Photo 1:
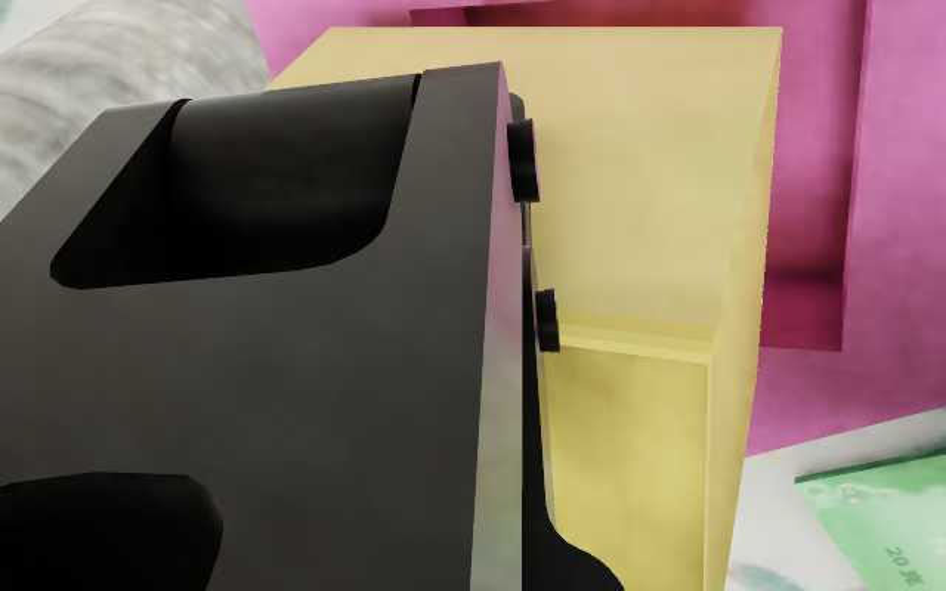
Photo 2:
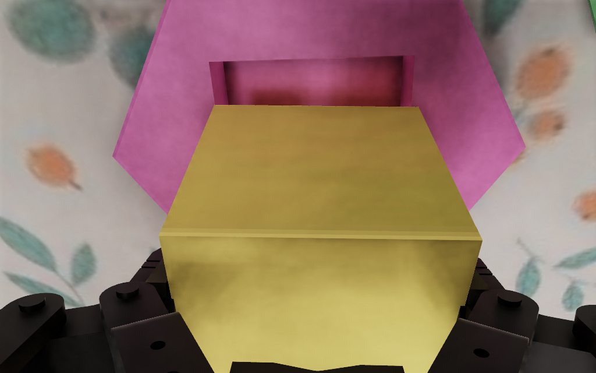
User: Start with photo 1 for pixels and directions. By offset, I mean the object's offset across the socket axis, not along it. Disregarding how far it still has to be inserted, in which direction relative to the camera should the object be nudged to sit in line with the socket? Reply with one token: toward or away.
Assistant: toward
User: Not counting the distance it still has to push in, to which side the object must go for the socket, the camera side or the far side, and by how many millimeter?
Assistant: To the camera side, 5 mm.
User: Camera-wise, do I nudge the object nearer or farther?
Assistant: nearer
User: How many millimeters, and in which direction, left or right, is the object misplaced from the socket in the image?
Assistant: 12 mm, left
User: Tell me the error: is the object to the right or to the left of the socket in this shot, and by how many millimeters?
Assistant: To the left, 12 millimeters
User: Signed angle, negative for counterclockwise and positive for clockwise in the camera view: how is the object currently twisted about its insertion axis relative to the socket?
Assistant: 2.5°
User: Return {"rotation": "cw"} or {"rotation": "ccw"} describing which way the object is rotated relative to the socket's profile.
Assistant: {"rotation": "cw"}
